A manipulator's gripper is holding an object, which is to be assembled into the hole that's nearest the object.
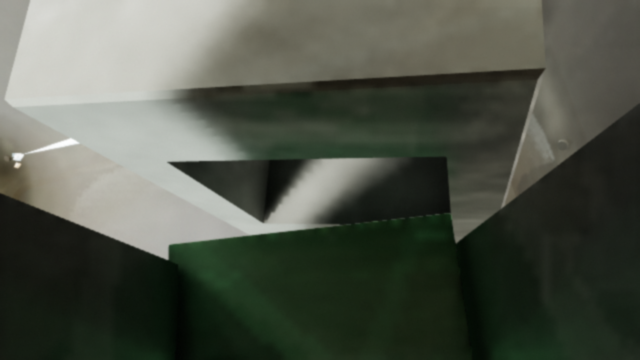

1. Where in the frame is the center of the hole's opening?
[330, 198]
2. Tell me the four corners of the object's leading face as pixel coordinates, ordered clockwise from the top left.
[167, 244], [451, 212], [440, 253], [254, 272]
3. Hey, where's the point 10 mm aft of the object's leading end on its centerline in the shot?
[333, 313]
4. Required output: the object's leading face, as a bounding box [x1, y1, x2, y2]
[167, 212, 451, 272]
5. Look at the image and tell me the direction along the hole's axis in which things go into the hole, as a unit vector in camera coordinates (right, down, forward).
[0.07, -0.96, 0.29]
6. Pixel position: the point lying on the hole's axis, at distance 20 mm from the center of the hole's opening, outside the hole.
[322, 325]
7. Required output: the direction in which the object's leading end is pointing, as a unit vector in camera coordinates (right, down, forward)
[-0.08, -0.96, 0.28]
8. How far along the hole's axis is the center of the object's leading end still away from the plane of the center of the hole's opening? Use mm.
8 mm
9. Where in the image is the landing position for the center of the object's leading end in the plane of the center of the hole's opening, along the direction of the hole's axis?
[331, 201]
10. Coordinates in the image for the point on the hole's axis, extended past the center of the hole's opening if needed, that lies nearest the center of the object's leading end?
[327, 248]
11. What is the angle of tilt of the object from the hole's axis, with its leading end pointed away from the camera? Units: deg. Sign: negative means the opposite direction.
0
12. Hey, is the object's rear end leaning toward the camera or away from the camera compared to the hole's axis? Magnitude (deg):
0 degrees
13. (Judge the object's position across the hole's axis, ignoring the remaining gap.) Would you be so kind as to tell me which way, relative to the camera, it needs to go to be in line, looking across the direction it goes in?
Toward the camera
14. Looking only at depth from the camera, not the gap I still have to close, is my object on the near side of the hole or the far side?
It's on the far side.
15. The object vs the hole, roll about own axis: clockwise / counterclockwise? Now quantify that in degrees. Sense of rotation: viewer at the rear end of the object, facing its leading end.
Clockwise, 4 degrees
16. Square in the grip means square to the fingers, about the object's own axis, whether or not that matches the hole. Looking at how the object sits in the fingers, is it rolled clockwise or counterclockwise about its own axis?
Counterclockwise
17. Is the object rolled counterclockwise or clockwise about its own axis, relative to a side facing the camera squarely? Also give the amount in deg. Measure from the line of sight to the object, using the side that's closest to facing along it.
Counterclockwise, 9 degrees
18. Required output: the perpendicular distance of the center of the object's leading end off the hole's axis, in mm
2 mm
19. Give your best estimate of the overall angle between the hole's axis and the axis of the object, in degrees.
8 degrees
